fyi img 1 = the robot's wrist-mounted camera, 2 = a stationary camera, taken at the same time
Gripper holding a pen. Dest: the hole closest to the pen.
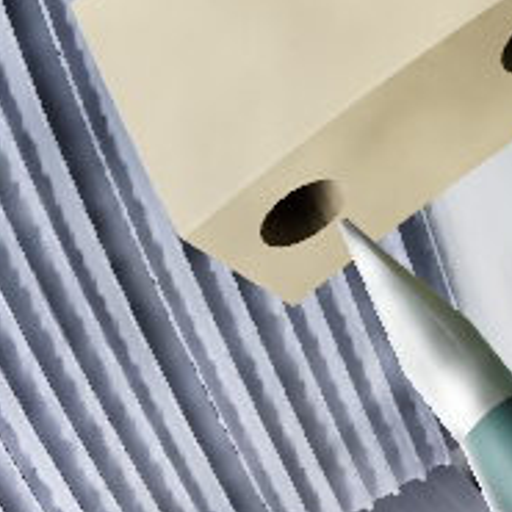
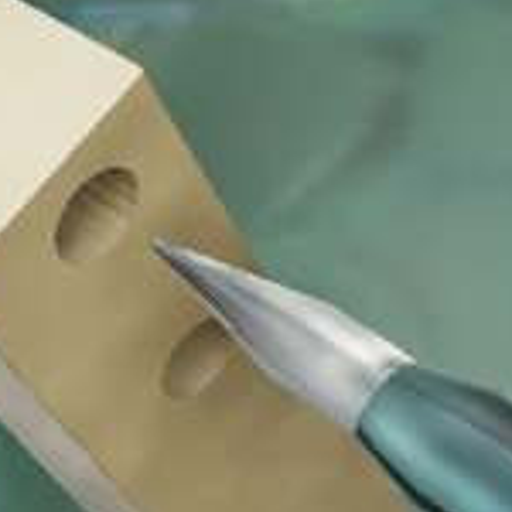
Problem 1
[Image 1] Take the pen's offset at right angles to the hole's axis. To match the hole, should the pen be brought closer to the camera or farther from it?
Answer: Farther

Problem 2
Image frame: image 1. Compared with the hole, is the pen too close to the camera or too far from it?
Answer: Too close

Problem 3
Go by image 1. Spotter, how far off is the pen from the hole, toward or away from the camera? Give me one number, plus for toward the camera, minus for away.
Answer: +1.8 mm

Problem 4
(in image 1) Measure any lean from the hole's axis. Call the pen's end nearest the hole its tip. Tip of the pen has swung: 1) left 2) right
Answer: 1

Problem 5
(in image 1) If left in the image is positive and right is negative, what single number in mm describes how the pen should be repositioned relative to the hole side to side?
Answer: +2.5 mm

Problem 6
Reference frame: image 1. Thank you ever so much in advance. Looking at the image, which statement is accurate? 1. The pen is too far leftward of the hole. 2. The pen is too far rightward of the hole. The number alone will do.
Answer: 2
